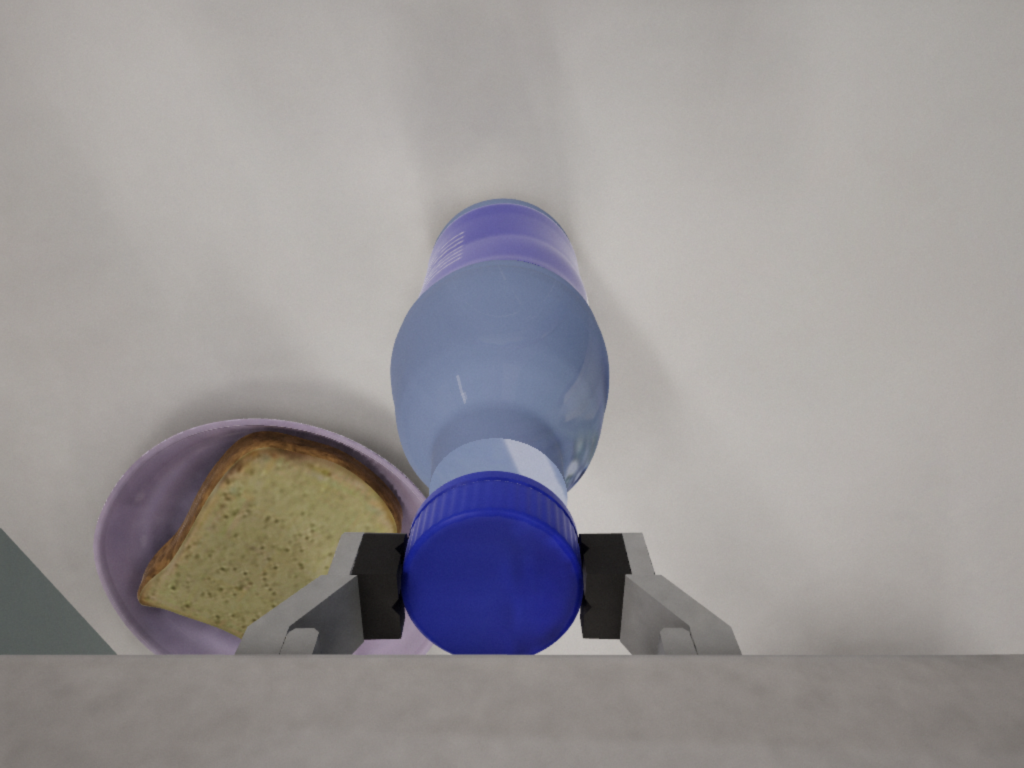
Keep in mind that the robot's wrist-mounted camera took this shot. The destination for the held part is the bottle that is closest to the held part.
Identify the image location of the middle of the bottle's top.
(498, 498)
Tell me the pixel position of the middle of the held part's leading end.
(493, 546)
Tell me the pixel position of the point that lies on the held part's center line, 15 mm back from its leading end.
(491, 583)
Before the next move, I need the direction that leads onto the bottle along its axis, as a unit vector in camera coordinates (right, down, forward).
[-0.01, -0.42, 0.91]
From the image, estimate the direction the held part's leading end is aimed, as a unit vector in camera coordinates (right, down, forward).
[0.00, -0.32, 0.95]
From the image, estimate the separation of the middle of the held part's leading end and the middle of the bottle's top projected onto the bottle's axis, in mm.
11 mm
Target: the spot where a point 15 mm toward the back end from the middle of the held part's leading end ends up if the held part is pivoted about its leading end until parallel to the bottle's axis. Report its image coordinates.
(492, 589)
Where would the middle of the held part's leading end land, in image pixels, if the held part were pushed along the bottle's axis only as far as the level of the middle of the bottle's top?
(494, 520)
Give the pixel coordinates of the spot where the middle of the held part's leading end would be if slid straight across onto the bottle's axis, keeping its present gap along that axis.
(498, 523)
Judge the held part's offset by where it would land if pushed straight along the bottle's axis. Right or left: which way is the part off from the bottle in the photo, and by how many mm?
Left, 1 mm
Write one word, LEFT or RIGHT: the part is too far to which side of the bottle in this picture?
LEFT
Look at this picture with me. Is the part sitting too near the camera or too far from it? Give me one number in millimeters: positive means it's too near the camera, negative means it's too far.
-7 mm
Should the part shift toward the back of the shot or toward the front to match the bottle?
Toward the front
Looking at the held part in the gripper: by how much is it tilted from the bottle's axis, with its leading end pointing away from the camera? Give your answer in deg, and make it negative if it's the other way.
6
